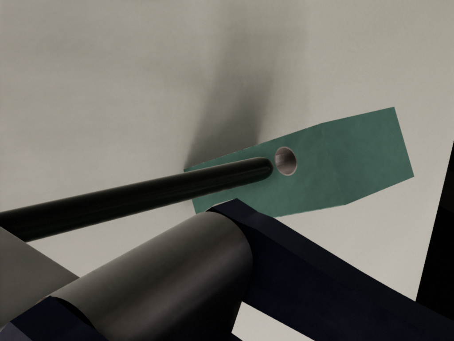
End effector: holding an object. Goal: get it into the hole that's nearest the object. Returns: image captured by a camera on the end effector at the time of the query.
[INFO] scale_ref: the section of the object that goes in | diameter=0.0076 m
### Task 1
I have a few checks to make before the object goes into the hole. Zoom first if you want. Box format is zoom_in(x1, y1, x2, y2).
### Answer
zoom_in(190, 80, 320, 210)
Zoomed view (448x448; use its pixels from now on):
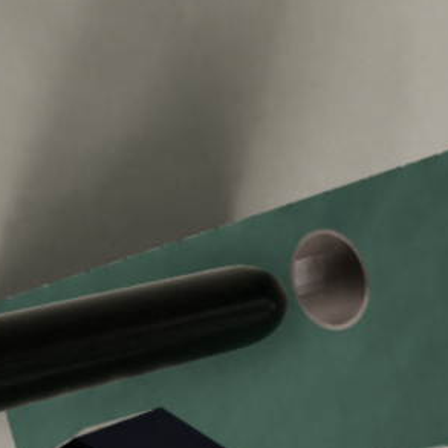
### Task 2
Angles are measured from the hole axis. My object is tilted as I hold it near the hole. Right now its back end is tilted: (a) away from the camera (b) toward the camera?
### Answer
b
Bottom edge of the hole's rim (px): (341, 324)
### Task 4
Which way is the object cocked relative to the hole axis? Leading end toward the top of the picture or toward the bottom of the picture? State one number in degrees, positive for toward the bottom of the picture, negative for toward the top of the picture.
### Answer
2
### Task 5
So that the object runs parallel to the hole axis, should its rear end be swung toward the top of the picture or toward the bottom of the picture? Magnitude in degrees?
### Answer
Down, 2°
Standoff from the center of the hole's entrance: 5.4 mm
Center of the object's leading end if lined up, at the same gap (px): (291, 290)
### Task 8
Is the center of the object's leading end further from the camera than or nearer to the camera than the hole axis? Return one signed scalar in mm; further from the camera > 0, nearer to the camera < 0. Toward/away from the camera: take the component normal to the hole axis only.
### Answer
2.1
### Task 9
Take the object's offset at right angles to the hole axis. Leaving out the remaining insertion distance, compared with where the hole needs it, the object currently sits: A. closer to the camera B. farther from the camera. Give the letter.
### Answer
B
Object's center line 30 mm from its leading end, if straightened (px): (34, 366)
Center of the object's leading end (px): (275, 297)
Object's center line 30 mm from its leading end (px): (58, 348)
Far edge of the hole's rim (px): (296, 289)
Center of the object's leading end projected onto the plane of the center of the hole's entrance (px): (314, 286)
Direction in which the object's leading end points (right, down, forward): [0.65, -0.15, 0.74]
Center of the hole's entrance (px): (329, 279)
